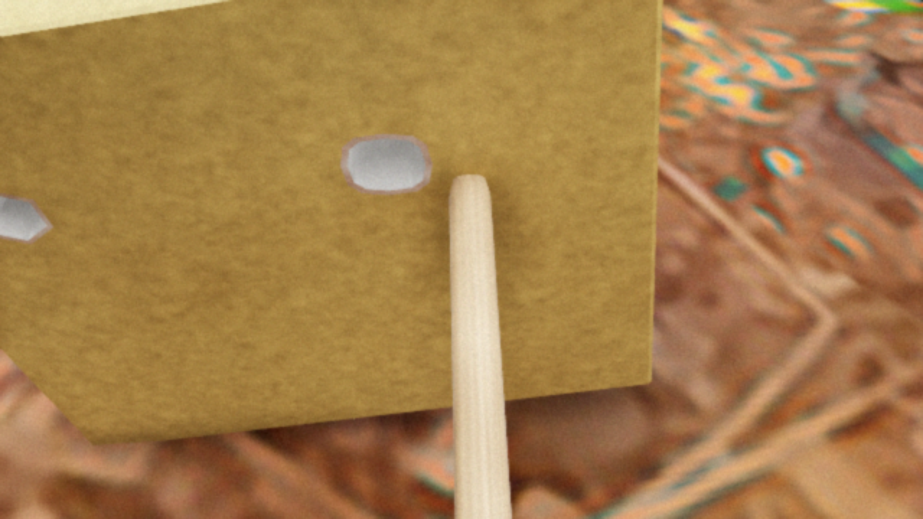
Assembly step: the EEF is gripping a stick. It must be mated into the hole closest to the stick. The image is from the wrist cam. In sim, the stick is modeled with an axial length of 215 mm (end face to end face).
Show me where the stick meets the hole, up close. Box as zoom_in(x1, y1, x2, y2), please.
zoom_in(270, 70, 670, 470)
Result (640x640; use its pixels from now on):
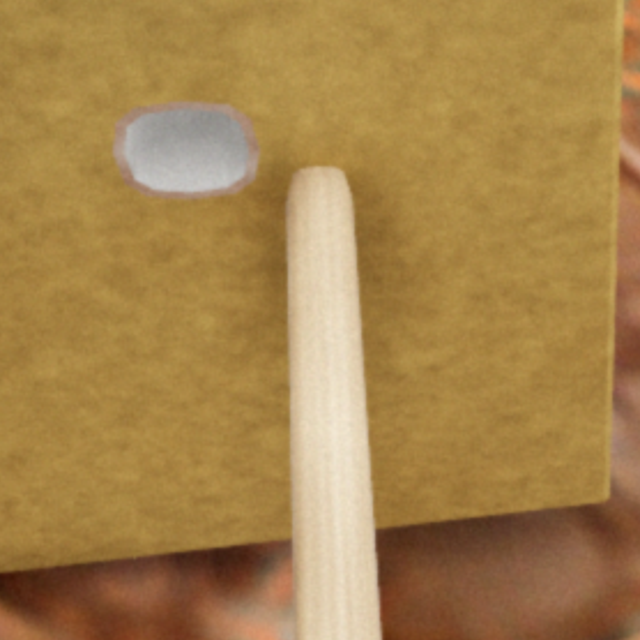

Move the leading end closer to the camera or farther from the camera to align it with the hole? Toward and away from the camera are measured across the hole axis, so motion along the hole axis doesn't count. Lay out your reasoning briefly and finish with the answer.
Leading end at (318, 183), hole at (186, 152)
Gap along the axis ≈ 1.0 mm
Pushed straight in, it lands at (318, 174)
Its miss has a component of 26.1 px farther from the camera
Scale that way ≈ 9.23 px/mm
Offset = 26.1 / 9.23 = 2.8 mm
Final answer: Closer

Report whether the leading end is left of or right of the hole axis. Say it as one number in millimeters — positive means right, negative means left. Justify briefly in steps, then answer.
Leading end at (318, 183), hole at (186, 152)
Gap along the axis ≈ 1.0 mm
Pushed straight in, it lands at (318, 174)
Its miss has a component of 130.6 px right
Scale that way ≈ 12.66 px/mm
Offset = 130.6 / 12.66 = 10.3 mm
Final answer: 10.3

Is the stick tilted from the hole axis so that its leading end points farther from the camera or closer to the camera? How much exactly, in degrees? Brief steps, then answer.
Leading end at (318, 183)
30 mm back along its center line: (332, 504)
If it were straight, that would be at (342, 505)
The difference has a component of 1.8 px closer to the camera
At about 8.33 px/mm, that's 1.8 / 8.33 = 0.2 mm
Its back end leans asin(0.2 / 30) = 0° that way
Final answer: 0°

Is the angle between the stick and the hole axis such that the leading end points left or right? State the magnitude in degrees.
1° right

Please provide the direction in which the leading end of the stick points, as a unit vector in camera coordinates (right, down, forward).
[-0.02, -0.75, 0.66]

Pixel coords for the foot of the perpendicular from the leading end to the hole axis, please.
(186, 161)
